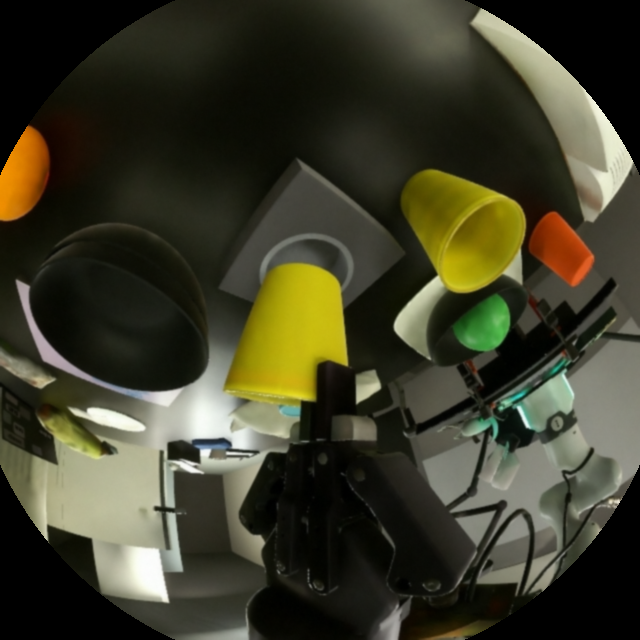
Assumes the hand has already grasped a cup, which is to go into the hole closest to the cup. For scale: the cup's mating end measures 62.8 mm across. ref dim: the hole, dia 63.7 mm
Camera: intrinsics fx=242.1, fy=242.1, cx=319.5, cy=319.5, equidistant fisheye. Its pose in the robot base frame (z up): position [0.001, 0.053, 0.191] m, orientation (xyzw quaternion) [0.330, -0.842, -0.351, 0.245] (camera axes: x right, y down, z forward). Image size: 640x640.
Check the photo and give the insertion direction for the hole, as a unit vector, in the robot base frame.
[0.00, 0.00, -1.00]
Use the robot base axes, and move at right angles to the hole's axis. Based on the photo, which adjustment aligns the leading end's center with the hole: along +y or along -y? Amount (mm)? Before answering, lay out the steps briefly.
Move right ≈ 5.2 mm, along [-0.58, -0.81, 0.00]
Move farther from the camera ≈ 1.4 mm, along [-0.81, 0.58, 0.00]
y: 5.2 × -0.81 + 1.4 × 0.58 = -3.4 mm
So: 3.4 mm -y
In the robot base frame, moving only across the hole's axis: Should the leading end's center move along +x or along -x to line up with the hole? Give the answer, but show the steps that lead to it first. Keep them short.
Move right ≈ 5.2 mm, along [-0.58, -0.81, 0.00]
Move farther from the camera ≈ 1.4 mm, along [-0.81, 0.58, 0.00]
x: 5.2 × -0.58 + 1.4 × -0.81 = -4.2 mm
So: -x
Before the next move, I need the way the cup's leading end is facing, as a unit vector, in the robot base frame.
[0.03, -0.38, -0.92]
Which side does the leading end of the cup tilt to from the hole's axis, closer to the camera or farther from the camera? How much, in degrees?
15° closer
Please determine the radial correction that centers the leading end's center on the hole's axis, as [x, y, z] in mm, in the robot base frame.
[-4.2, -3.5, 0.0]
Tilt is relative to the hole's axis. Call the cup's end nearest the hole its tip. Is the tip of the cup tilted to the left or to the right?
The tip is tilted to the right.
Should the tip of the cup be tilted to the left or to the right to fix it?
The tip should be tilted to the left.
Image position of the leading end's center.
(302, 284)
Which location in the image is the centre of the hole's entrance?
(307, 275)
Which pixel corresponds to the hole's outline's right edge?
(348, 266)
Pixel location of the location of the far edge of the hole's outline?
(313, 303)
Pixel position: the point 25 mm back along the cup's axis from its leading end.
(297, 316)
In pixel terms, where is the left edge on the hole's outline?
(266, 284)
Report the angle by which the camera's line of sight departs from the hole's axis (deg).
40
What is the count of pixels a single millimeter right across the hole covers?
1.3
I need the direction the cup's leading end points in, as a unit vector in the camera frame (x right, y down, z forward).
[0.09, -0.91, 0.40]
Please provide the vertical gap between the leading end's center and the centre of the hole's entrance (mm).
11.0
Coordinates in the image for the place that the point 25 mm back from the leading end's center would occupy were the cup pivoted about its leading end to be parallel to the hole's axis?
(307, 309)
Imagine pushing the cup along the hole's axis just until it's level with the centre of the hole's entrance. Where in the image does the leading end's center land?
(300, 275)
